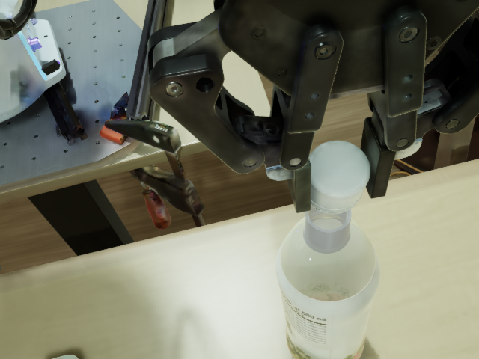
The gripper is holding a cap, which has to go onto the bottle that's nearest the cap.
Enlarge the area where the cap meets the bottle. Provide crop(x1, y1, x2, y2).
crop(250, 120, 390, 260)
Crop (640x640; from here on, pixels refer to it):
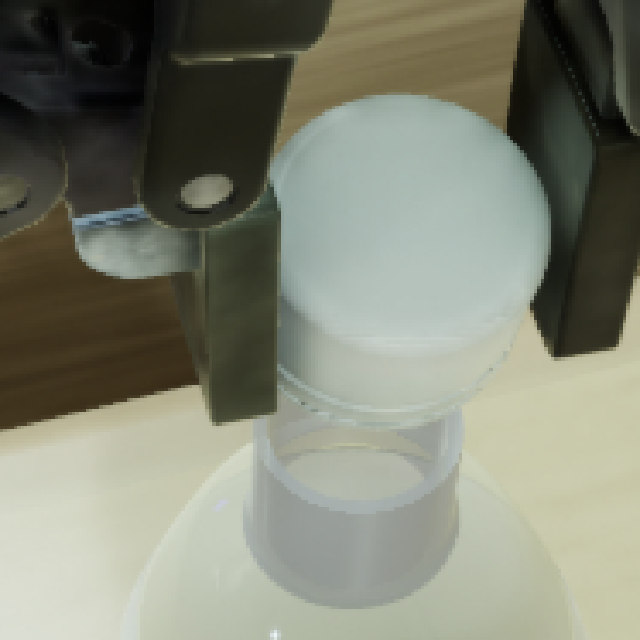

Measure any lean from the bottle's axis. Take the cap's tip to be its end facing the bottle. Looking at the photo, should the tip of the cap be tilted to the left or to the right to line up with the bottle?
To the right.

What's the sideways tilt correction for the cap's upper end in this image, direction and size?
Left, 4.6°

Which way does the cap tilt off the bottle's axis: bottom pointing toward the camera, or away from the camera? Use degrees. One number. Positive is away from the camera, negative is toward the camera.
14.8

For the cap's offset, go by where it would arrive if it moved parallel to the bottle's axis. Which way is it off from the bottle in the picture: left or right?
Right

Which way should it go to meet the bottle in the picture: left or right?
Left

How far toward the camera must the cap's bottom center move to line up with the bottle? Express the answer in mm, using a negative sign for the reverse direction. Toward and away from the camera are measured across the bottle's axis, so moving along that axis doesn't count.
2

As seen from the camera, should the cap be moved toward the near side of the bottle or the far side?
near
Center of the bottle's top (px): (358, 423)
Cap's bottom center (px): (374, 299)
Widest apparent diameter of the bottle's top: 212 px
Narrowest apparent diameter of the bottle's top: 171 px
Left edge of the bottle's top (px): (252, 418)
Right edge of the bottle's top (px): (466, 428)
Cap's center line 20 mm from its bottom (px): (393, 226)
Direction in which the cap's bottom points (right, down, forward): [0.09, 0.39, 0.92]
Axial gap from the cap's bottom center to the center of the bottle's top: 22 mm
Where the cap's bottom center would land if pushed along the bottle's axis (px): (370, 411)
